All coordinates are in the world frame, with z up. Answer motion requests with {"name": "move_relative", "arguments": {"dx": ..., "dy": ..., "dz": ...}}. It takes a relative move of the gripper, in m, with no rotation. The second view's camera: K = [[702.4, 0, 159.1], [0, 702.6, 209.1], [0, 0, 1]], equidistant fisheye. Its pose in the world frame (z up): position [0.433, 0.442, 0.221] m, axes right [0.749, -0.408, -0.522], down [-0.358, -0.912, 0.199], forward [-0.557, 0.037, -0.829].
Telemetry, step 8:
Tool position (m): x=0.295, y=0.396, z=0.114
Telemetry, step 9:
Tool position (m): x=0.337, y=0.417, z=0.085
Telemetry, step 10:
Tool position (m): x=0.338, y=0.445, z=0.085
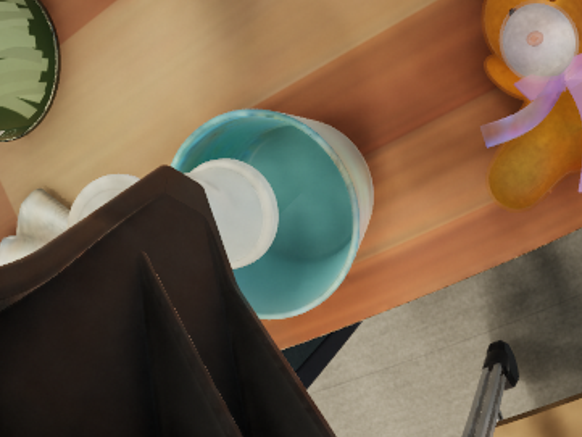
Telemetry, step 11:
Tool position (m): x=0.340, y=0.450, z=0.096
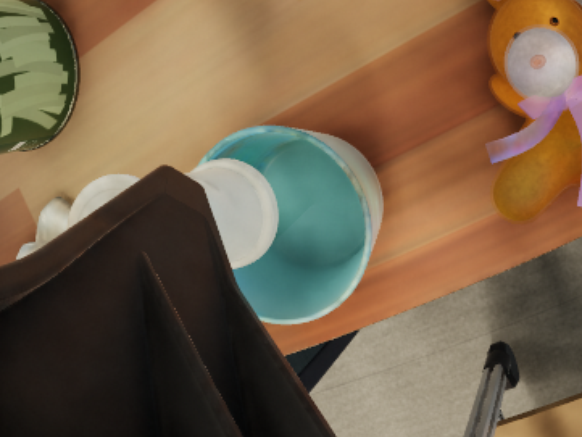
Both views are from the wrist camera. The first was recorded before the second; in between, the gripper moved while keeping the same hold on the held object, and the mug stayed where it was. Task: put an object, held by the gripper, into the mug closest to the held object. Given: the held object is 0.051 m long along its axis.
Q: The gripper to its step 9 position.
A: {"name": "move_relative", "arguments": {"dx": -0.003, "dy": -0.033, "dz": -0.011}}
